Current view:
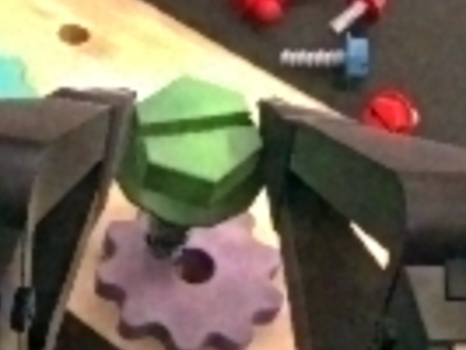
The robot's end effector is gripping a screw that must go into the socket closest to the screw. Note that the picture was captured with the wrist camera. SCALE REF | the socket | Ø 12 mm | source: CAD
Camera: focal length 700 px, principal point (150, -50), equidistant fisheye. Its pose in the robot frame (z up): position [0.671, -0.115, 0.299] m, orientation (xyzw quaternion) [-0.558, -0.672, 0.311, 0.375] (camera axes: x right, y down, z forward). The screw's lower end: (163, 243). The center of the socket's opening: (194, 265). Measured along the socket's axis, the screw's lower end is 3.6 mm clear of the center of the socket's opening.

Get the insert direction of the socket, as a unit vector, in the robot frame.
[0.00, 0.00, -1.00]

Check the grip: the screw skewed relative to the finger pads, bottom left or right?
Left

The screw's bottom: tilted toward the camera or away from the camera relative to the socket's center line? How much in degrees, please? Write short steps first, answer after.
Bottom at (163, 243)
50 mm back along its center line: (190, 145)
If it were straight, that would be at (201, 118)
The difference has a component of 27.4 px toward the camera
At about 3.26 px/mm, that's 27.4 / 3.26 = 8.4 mm
Its top leans asin(8.4 / 50) = 10° that way, so its bottom points away from the camera
So: 10° away

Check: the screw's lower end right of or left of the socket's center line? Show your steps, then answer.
Bottom at (163, 243), socket at (194, 265)
Gap along the axis ≈ 3.6 mm
Pushed straight in, it lands at (161, 250)
Its miss has a component of 36.3 px left
Scale that way ≈ 3.66 px/mm
Offset = 36.3 / 3.66 = 9.9 mm
So: Left

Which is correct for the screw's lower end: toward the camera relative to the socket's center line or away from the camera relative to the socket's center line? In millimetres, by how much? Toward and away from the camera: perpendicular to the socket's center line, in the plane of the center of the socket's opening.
1.4 mm away

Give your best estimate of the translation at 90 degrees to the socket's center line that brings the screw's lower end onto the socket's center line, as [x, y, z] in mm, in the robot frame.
[3.4, 9.4, 0.0]

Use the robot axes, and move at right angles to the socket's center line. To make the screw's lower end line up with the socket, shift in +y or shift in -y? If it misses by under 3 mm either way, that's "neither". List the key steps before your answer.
Move right ≈ 9.9 mm, along [0.20, 0.98, 0.00]
Move away from the camera ≈ -1.4 mm, along [-0.98, 0.20, 0.00]
y: 9.9 × 0.98 + -1.4 × 0.2 = 9.4 mm
So: +y

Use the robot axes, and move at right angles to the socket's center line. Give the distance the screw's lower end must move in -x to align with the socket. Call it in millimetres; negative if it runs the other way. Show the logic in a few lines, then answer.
Move right ≈ 9.9 mm, along [0.20, 0.98, 0.00]
Move away from the camera ≈ -1.4 mm, along [-0.98, 0.20, 0.00]
x: 9.9 × 0.2 + -1.4 × -0.98 = 3.4 mm
So: -3.4

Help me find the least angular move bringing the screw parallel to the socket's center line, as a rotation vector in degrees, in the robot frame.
[-2, -9, 0]
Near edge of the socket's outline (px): (188, 282)
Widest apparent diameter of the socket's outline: 44 px
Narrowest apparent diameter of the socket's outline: 35 px
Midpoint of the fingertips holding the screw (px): (195, 103)
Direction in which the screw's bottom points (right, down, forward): [-0.10, 0.75, 0.66]
